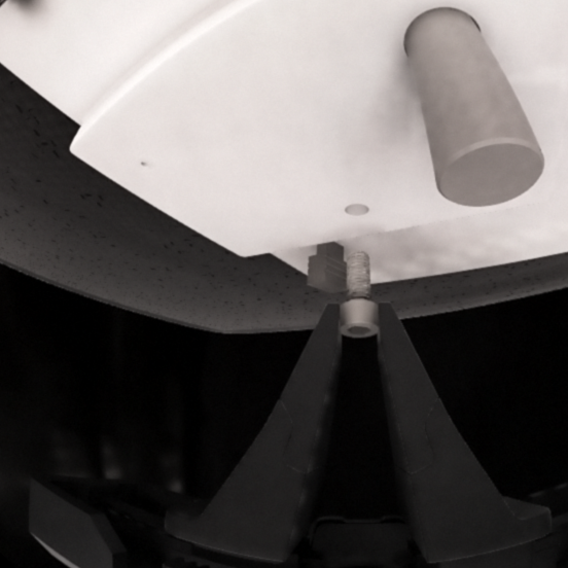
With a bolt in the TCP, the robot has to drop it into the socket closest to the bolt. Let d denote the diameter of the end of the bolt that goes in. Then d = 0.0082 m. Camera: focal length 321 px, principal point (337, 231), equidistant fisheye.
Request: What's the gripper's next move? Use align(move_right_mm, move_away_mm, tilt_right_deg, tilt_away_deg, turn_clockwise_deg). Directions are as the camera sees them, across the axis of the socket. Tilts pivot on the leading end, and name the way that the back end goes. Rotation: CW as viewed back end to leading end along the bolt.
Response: align(-0.2, -2.2, 0, 13, 0)

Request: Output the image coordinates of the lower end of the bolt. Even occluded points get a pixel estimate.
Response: (358, 257)

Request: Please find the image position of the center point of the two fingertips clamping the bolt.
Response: (362, 305)

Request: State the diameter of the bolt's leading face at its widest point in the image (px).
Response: 23

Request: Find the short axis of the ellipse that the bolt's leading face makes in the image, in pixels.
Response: 13

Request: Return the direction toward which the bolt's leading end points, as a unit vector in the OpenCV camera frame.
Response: [0.02, -0.77, 0.64]

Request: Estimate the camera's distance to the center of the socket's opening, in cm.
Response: 12.1 cm

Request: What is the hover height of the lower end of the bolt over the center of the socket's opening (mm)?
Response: 18.0

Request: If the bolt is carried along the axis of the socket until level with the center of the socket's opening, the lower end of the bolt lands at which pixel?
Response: (357, 213)

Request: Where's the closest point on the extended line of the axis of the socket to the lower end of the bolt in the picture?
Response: (357, 254)
